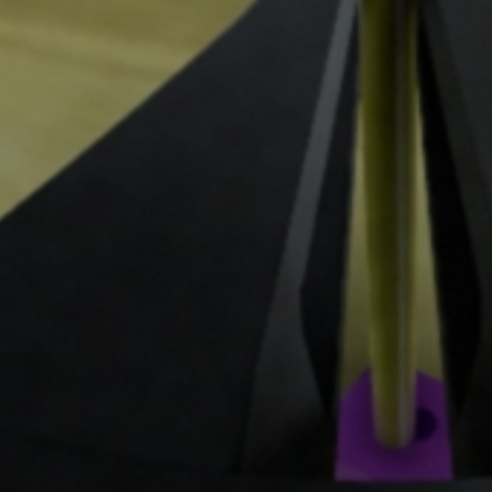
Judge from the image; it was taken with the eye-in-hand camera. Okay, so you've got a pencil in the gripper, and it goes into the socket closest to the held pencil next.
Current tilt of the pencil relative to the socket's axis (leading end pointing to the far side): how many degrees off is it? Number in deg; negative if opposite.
-5
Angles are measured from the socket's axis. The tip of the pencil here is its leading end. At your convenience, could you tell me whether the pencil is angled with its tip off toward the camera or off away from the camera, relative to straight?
Toward
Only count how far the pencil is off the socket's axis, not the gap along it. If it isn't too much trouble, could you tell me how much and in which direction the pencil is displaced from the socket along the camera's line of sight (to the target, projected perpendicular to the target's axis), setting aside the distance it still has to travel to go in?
3 mm toward the camera
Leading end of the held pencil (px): (394, 435)
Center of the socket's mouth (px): (415, 424)
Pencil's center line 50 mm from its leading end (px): (392, 299)
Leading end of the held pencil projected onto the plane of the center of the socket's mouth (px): (394, 435)
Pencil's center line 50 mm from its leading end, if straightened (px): (392, 319)
